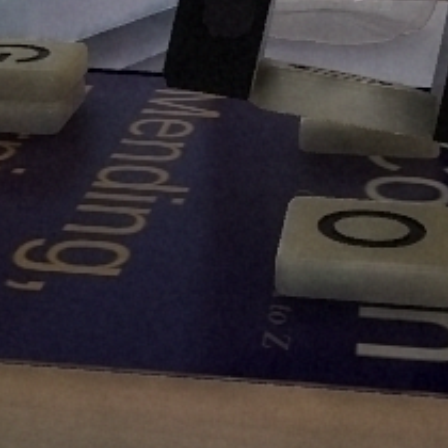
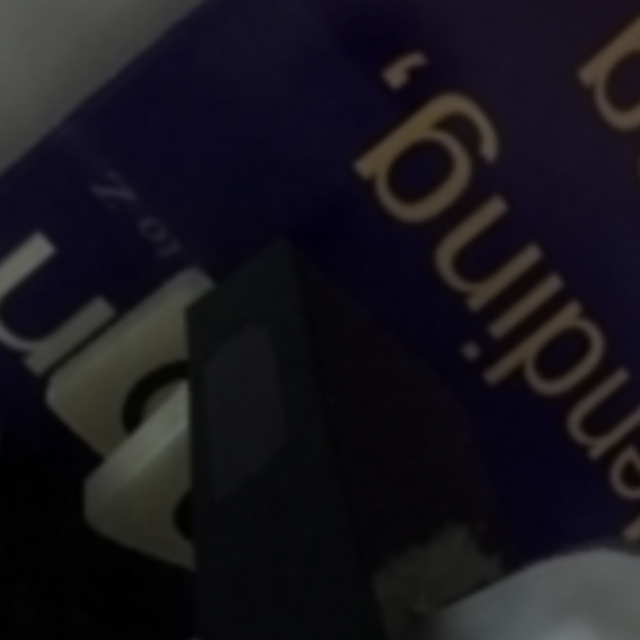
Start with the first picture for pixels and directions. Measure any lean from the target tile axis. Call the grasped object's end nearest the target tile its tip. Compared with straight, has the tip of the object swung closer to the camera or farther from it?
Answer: closer

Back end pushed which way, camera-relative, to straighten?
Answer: Toward the camera.

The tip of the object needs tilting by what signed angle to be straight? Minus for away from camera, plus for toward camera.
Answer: -13°

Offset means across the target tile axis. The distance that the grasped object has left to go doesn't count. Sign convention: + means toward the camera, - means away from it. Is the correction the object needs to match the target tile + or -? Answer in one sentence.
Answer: The correction is +.

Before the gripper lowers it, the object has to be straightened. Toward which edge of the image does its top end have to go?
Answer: Left

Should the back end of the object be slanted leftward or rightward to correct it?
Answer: It should be slanted leftward.

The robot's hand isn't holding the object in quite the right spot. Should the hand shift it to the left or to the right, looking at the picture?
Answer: It should shift it to the right.

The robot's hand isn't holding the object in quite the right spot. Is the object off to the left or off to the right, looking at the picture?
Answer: It's off to the left.

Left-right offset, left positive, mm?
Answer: 4.7 mm
